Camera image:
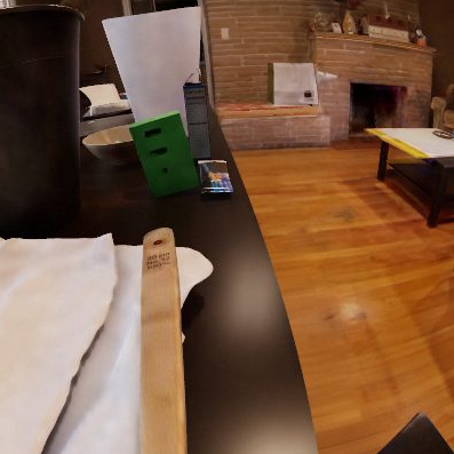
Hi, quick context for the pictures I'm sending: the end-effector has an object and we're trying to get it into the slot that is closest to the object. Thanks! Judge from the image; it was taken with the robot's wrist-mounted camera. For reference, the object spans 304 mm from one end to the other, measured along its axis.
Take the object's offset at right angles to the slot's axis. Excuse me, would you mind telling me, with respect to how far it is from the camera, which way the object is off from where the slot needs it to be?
Too far from the camera
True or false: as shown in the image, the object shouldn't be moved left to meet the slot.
True
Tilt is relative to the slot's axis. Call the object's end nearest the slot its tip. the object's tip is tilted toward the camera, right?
no
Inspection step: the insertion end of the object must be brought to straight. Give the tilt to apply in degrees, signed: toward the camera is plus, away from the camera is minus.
4°
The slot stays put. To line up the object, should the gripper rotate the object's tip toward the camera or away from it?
Rotate the tip 4° toward the camera.
